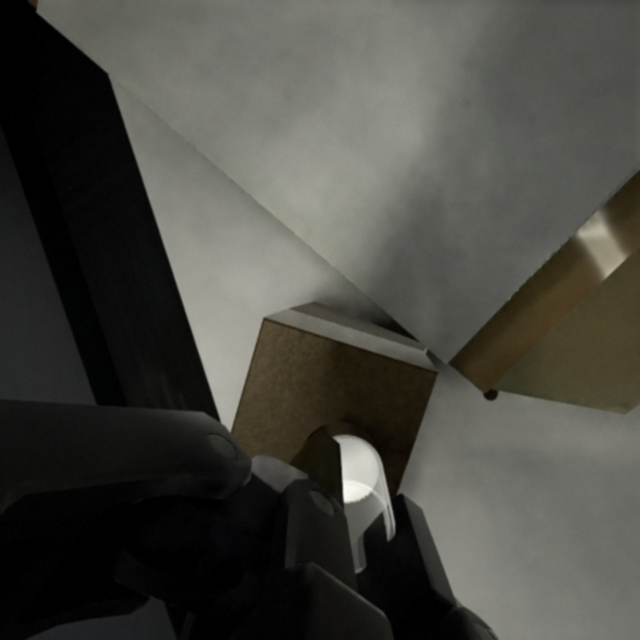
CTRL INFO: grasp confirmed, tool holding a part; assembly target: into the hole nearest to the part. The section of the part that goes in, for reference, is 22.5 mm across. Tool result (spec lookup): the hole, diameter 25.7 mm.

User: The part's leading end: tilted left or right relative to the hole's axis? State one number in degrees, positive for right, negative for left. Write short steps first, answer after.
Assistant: Leading end at (345, 469)
20 mm back along its center line: (345, 503)
If it were straight, that would be at (341, 502)
The difference has a component of 4.2 px right
At about 3.97 px/mm, that's 4.2 / 3.97 = 1.1 mm
Its tail end leans asin(1.1 / 20) = 3° that way, so its leading end points left
Answer: -3

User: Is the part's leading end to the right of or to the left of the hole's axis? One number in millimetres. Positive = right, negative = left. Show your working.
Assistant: Leading end at (345, 469), hole at (340, 461)
Gap along the axis ≈ 10.2 mm
Pushed straight in, it lands at (347, 456)
Its miss has a component of 6.3 px right
Scale that way ≈ 3.14 px/mm
Offset = 6.3 / 3.14 = 2.0 mm
Answer: 2.0

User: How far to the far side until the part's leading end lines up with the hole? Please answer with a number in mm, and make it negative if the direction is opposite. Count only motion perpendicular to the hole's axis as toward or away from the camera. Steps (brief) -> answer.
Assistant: Leading end at (345, 469), hole at (340, 461)
Gap along the axis ≈ 10.2 mm
Pushed straight in, it lands at (347, 456)
Its miss has a component of 6.3 px to the near side
Scale that way ≈ 3.0 px/mm
Offset = 6.3 / 3.0 = 2.1 mm
Answer: 2.1

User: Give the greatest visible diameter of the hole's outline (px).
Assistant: 81

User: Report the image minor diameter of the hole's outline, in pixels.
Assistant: 76

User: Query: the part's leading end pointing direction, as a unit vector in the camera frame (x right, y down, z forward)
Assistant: [0.06, -0.10, 0.99]

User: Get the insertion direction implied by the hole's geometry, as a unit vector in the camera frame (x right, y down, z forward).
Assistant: [0.11, -0.09, 0.99]

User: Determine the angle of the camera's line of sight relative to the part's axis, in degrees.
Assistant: 24

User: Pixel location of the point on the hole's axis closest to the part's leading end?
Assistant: (337, 475)
